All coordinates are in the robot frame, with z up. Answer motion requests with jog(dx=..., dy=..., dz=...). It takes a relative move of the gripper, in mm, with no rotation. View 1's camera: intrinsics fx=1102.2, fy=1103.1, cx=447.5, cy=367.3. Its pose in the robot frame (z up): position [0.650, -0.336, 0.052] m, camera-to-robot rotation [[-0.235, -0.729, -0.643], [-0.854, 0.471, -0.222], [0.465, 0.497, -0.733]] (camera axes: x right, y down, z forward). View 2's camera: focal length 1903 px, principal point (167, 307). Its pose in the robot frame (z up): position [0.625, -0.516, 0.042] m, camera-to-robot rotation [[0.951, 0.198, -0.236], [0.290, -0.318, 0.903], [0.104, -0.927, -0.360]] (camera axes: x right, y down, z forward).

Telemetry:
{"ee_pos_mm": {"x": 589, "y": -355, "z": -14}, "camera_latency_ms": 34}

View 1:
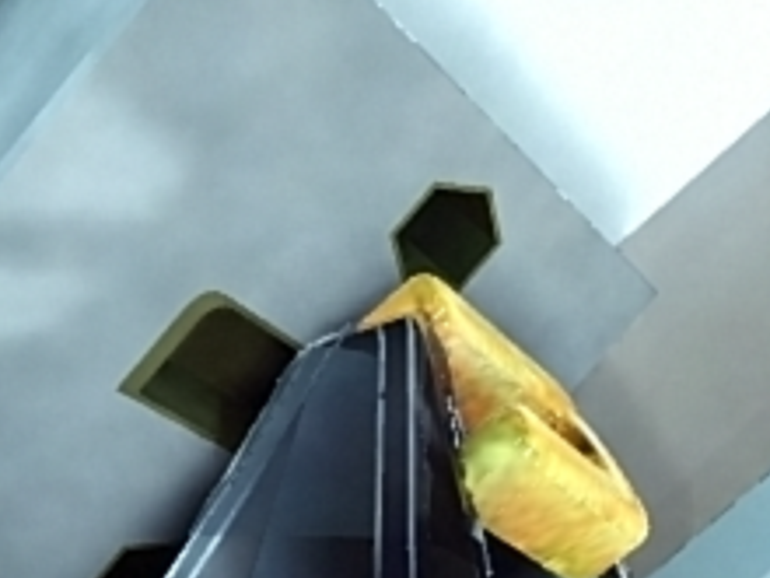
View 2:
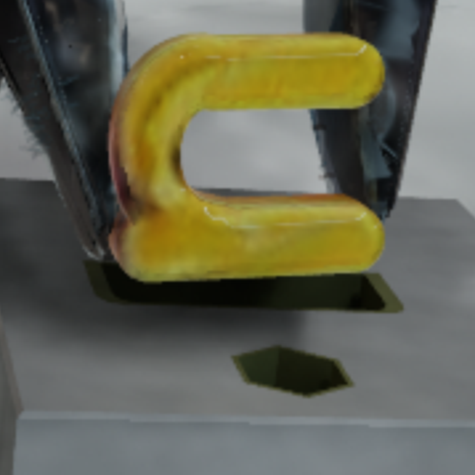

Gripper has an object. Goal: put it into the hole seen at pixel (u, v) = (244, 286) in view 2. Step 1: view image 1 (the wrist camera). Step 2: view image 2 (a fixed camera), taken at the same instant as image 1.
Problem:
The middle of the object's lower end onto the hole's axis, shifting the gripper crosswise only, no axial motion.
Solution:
jog(dx=-3, dy=14, dz=0)
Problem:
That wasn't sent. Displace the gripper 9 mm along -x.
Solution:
jog(dx=-9, dy=0, dz=0)
